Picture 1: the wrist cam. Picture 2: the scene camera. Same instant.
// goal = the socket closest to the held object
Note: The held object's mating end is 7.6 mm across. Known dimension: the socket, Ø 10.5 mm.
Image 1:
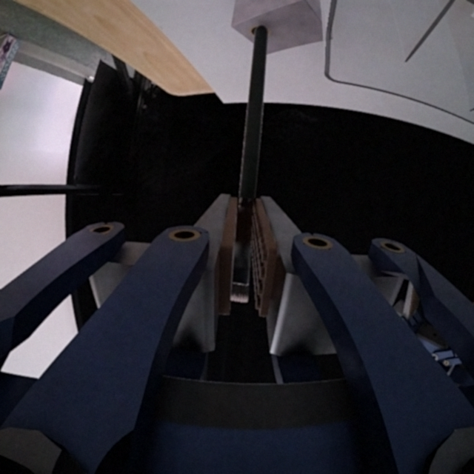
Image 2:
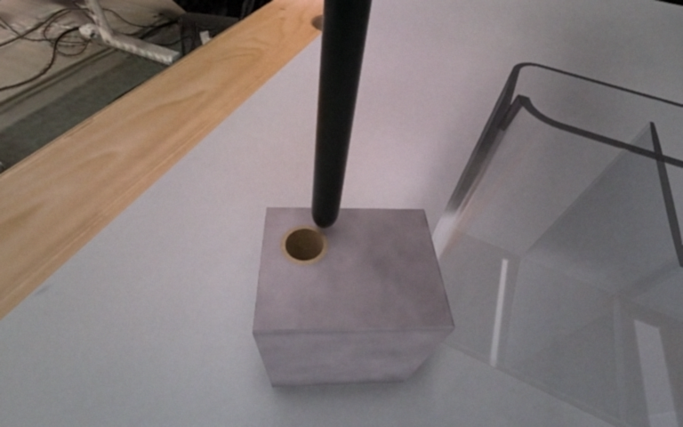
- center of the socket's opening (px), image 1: (260, 31)
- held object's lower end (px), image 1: (261, 26)
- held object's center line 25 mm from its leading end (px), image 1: (259, 56)
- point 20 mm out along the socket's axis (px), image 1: (258, 55)
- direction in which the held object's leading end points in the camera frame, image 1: [0.09, -0.99, -0.12]
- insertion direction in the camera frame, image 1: [0.09, -0.98, -0.16]
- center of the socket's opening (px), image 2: (304, 244)
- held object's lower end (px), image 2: (323, 225)
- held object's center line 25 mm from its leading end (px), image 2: (331, 156)
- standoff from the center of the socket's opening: 2 mm
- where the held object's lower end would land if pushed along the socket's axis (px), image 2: (323, 228)
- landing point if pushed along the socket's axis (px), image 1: (262, 24)
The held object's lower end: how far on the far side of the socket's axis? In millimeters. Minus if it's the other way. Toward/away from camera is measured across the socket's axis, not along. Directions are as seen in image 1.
-7
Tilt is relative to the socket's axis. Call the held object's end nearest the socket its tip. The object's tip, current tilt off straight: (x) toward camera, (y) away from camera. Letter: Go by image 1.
y
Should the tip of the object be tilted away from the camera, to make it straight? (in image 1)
No
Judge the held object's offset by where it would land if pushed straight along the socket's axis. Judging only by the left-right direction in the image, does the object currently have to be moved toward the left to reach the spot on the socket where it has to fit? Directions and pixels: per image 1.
Yes
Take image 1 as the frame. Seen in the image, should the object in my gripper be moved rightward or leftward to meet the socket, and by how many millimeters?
Leftward, 1 mm
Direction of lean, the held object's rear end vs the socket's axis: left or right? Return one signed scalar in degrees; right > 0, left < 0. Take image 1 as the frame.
0.0
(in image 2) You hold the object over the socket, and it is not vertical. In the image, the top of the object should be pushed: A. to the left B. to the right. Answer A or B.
A
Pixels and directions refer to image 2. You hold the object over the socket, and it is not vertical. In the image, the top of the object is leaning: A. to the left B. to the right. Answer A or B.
B
